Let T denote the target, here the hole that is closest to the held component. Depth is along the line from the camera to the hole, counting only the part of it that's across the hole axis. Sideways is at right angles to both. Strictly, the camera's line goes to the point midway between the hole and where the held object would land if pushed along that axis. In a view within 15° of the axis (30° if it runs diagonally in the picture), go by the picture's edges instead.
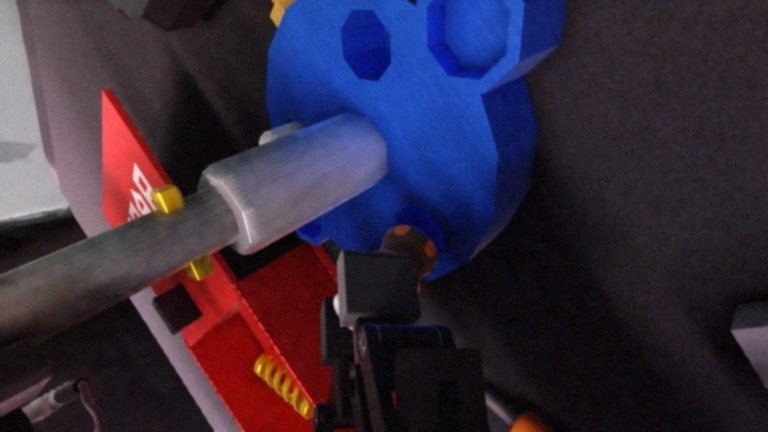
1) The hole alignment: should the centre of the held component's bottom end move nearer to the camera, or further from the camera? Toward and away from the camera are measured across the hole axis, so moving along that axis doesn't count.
Further
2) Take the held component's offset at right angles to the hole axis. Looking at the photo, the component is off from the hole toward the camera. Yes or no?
Yes
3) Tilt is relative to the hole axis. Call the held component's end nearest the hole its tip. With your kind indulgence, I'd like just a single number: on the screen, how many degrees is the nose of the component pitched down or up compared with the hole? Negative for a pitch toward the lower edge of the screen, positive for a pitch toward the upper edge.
+13°
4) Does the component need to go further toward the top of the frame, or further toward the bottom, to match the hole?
Further toward the top
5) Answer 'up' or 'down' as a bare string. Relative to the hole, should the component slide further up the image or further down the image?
up
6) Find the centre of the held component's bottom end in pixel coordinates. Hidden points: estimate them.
x=413, y=245
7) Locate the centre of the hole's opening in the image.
x=418, y=231
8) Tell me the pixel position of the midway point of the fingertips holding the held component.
x=360, y=287
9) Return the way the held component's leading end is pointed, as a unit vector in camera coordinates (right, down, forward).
[0.49, -0.57, 0.65]
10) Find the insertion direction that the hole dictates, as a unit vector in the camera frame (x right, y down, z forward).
[0.66, -0.42, 0.63]
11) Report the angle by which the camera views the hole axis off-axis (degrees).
49
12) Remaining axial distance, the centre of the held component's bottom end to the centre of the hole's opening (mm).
6.3 mm
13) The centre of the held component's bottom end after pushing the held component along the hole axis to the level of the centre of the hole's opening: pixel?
x=425, y=236
